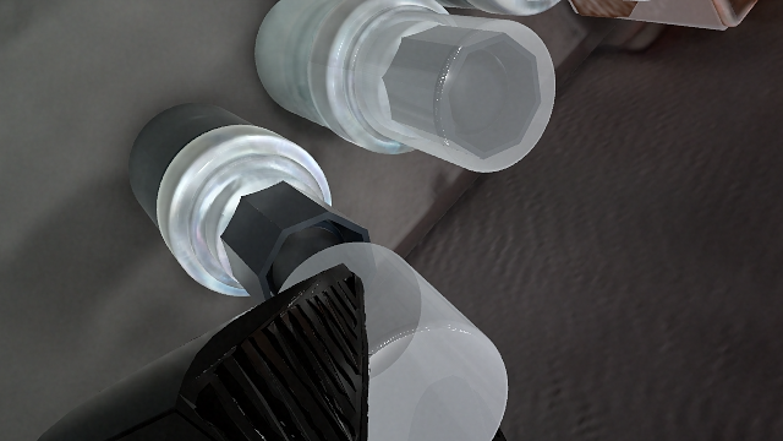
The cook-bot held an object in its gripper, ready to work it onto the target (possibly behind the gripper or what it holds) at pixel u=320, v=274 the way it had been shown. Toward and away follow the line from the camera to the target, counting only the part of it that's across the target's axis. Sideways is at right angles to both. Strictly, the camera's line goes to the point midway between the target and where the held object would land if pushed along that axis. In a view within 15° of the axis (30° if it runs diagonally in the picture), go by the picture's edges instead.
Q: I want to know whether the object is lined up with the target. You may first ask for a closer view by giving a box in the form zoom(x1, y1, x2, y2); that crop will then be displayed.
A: zoom(240, 91, 590, 441)
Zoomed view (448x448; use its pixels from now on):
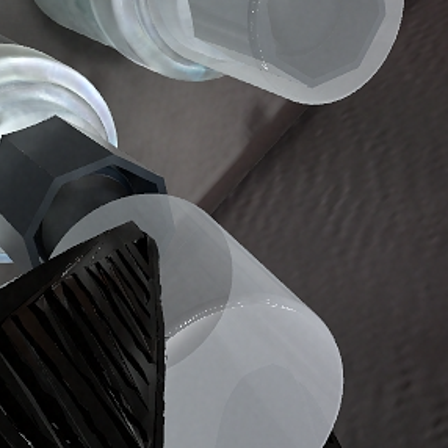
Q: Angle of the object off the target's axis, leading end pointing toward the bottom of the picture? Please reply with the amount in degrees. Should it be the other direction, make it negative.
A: -6
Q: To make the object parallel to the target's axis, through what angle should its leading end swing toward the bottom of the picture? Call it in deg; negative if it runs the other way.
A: 6
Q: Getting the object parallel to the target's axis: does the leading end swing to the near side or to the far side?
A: Near side
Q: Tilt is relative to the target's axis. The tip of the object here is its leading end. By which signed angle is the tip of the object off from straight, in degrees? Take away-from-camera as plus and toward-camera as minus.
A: +6°
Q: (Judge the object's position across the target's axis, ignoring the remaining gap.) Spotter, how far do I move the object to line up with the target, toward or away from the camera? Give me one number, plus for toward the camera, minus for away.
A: +8 mm
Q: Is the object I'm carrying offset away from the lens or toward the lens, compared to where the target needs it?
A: It's offset away from the lens.
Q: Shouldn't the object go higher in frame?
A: Yes
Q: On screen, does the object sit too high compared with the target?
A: No
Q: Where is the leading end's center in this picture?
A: [139, 289]
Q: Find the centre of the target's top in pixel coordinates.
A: [103, 234]
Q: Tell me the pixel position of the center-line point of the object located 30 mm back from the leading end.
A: [215, 392]
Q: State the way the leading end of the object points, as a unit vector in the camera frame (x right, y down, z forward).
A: [-0.37, -0.31, 0.88]
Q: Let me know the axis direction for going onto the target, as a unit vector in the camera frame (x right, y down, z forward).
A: [-0.49, -0.29, 0.82]
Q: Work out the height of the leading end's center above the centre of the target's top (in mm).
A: 6 mm
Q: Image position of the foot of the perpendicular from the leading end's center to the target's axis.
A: [120, 249]
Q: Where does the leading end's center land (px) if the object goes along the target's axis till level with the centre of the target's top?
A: [122, 273]
